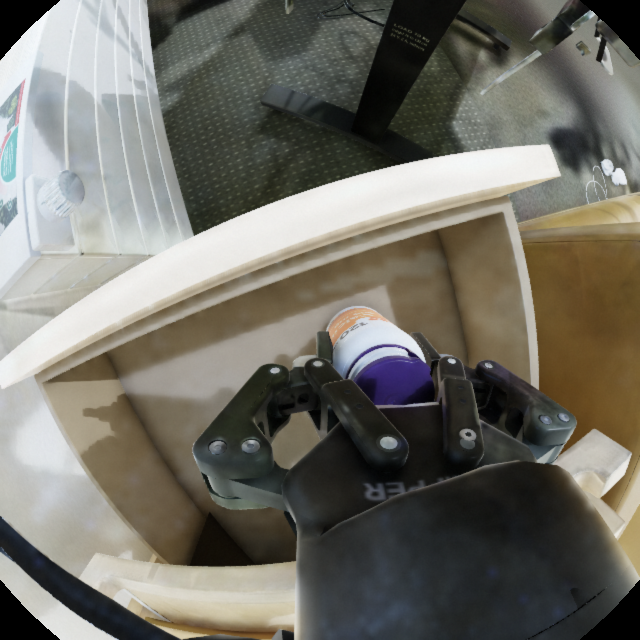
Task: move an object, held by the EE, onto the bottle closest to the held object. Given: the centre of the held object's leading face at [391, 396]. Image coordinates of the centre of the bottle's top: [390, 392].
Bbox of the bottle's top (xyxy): [351, 355, 426, 426]
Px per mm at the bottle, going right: 2.2
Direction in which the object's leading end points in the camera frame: [-0.04, -0.17, 0.98]
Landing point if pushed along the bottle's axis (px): [390, 394]
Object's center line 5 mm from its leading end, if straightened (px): [394, 401]

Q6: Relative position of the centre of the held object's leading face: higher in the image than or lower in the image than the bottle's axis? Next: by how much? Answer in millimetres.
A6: Lower, 1 mm

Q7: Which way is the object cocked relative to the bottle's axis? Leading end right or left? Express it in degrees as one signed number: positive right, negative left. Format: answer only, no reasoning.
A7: -1
